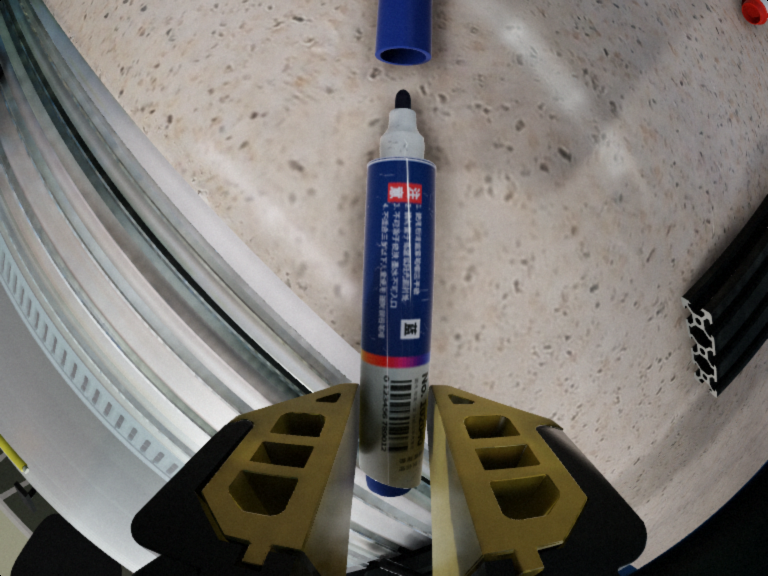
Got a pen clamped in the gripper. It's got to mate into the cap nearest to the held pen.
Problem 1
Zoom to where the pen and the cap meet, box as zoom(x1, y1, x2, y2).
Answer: zoom(310, 30, 490, 210)
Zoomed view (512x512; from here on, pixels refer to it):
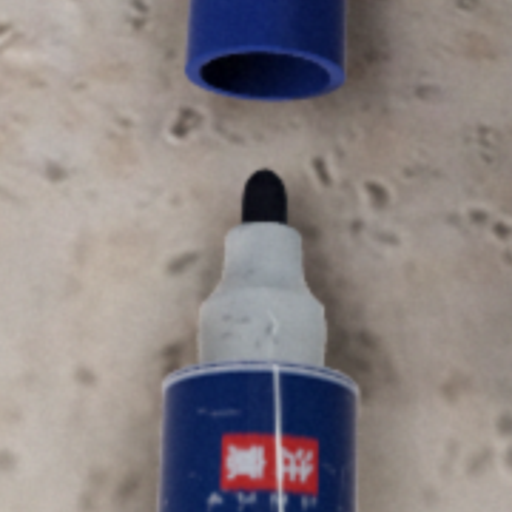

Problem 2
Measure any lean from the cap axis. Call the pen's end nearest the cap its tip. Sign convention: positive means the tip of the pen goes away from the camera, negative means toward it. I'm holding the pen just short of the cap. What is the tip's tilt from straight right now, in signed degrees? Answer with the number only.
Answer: 14

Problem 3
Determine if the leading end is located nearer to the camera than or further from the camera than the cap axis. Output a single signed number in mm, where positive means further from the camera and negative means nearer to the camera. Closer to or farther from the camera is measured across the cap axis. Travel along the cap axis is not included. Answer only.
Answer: 5

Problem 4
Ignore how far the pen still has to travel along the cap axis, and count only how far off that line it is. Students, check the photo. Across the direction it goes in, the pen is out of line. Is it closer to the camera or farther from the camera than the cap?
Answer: Farther

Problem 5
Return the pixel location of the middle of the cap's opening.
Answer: [265, 76]

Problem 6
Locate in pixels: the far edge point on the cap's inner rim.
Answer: [264, 97]

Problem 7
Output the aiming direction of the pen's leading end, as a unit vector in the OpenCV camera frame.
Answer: [0.03, -1.00, -0.09]

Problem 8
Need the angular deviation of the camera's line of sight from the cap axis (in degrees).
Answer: 68

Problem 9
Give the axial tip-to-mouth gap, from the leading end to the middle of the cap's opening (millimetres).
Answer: 9

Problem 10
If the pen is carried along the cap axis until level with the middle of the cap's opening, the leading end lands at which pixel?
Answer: [267, 93]
